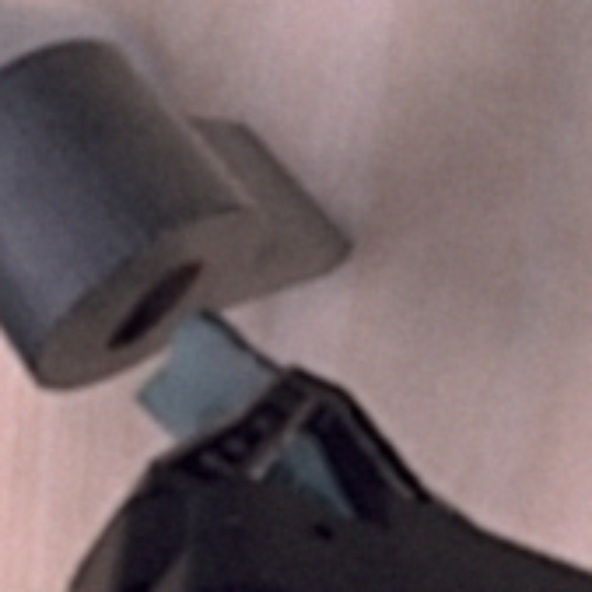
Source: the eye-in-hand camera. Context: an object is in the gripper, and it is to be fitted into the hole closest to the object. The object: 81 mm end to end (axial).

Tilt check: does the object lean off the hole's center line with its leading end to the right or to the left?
left
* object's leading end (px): x=171, y=354
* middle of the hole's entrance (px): x=154, y=307
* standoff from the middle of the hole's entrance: 9.7 mm
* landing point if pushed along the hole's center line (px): x=142, y=316
